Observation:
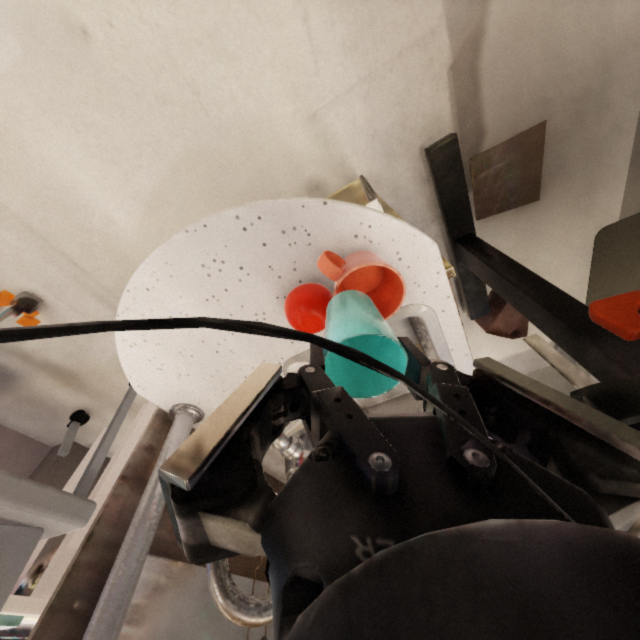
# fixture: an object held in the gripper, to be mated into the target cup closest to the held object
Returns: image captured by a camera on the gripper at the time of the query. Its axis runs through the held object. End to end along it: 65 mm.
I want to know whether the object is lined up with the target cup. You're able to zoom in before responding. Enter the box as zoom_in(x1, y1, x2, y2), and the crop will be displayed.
zoom_in(240, 230, 440, 430)
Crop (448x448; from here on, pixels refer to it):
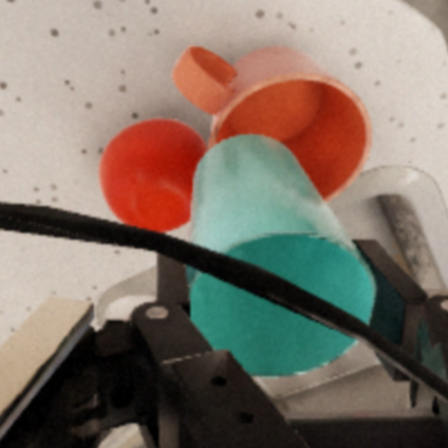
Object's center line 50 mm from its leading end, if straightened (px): (269, 284)
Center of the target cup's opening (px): (290, 150)
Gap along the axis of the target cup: 11.1 mm
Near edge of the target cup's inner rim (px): (273, 84)
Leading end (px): (246, 181)
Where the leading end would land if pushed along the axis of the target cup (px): (242, 163)
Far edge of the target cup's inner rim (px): (304, 207)
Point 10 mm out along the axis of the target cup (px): (295, 165)
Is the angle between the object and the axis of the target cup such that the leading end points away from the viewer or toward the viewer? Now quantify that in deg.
Away, 5 degrees
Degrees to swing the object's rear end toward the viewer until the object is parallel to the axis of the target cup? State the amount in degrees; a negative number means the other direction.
-5
